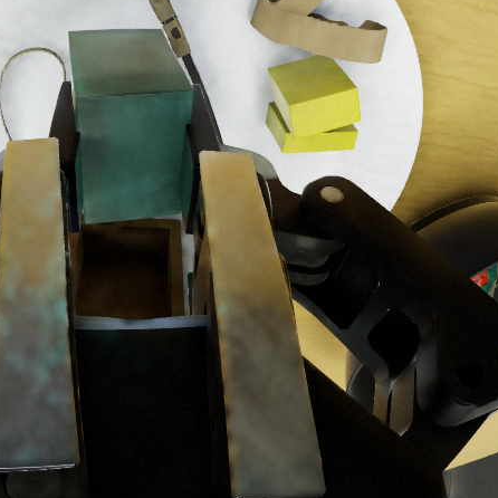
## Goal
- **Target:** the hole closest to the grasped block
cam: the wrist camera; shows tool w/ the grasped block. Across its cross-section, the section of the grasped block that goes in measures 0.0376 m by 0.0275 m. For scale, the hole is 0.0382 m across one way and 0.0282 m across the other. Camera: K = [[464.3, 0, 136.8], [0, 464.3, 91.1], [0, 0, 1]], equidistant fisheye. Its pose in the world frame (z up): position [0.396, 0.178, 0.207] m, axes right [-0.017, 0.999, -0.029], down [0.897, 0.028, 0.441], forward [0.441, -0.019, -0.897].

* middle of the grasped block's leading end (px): (123, 178)
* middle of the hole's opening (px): (121, 271)
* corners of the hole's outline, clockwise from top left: (81, 223), (170, 227), (172, 326), (61, 320)
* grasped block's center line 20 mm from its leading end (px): (124, 122)
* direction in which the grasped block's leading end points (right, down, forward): [-0.02, 0.87, 0.49]
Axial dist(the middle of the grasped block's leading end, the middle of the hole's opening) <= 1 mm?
no
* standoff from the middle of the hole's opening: 16 mm
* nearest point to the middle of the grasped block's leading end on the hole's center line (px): (121, 229)
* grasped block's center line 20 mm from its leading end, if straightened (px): (123, 120)
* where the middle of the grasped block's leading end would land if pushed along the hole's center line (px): (123, 219)
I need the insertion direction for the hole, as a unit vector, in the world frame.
[1.00, 0.00, 0.00]
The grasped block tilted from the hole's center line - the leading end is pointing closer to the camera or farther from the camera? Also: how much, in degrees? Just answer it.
3° farther
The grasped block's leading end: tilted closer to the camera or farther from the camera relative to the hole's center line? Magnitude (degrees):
3° farther
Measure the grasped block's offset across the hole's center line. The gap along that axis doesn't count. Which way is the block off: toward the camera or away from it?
Away from the camera, 22 mm.
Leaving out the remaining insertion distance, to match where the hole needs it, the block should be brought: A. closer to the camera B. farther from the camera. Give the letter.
A
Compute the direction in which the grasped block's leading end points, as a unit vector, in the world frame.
[1.00, -0.01, -0.06]
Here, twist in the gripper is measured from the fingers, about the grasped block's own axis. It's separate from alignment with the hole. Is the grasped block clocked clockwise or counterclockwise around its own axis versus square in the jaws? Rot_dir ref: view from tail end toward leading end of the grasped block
counterclockwise
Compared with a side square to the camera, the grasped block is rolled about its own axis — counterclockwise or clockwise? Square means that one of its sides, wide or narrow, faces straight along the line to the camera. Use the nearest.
counterclockwise
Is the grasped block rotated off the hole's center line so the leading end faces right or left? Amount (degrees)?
0°
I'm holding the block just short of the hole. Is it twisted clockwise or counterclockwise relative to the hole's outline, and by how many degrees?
Counterclockwise, 12 degrees.
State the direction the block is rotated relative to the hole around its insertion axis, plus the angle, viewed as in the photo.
counterclockwise, 12°
